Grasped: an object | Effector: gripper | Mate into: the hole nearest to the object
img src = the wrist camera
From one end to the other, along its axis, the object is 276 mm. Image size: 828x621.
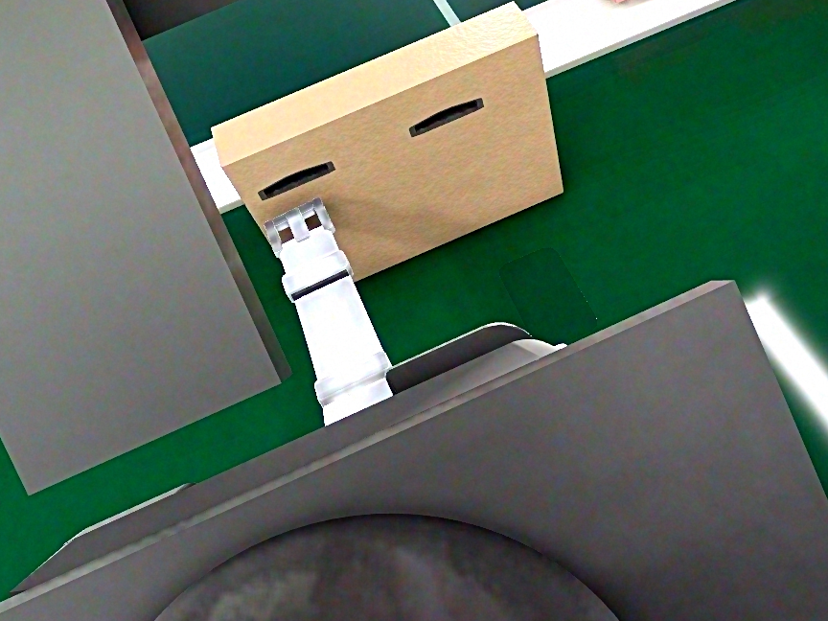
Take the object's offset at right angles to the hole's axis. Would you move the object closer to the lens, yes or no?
Yes
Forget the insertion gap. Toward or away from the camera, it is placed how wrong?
Too far away from the camera
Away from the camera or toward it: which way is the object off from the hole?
away
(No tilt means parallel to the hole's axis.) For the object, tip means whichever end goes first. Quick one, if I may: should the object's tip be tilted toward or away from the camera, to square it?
Toward
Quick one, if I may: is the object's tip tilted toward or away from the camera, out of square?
Away
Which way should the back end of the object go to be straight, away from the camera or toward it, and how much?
Away from the camera, 6 degrees.
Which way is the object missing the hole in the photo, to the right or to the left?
It's missing it to the left.
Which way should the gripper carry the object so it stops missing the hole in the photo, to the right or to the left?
It should carry it to the right.
